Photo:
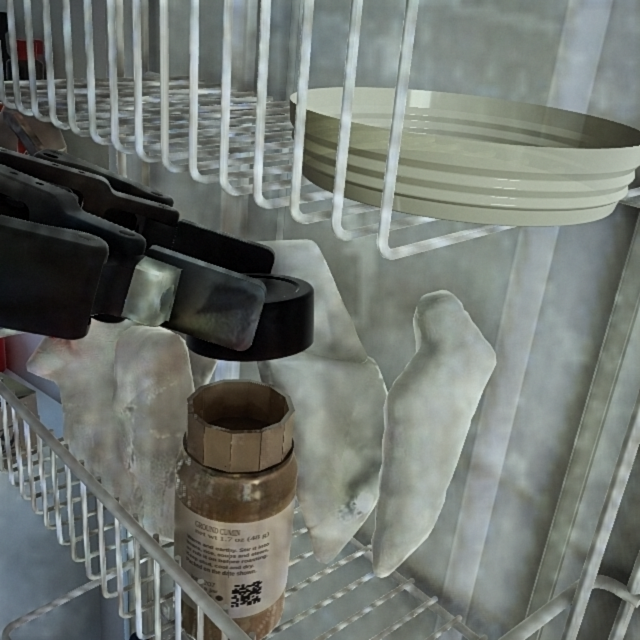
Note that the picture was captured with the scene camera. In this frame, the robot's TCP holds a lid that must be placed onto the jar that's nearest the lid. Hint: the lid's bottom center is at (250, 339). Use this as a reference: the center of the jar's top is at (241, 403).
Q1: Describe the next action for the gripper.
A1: Tilt the lid's upper end 5° right and 7° towards the camera, pivoting on its bottom. Move the lid 0.0018 m left and 0.0010 m away from the camera. Then guide it straight on.
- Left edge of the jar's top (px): (186, 401)
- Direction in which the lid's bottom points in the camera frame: [0.00, 0.96, 0.29]
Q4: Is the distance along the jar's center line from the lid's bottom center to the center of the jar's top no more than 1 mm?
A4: No
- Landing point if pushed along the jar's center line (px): (245, 405)
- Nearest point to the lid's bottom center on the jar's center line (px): (245, 338)
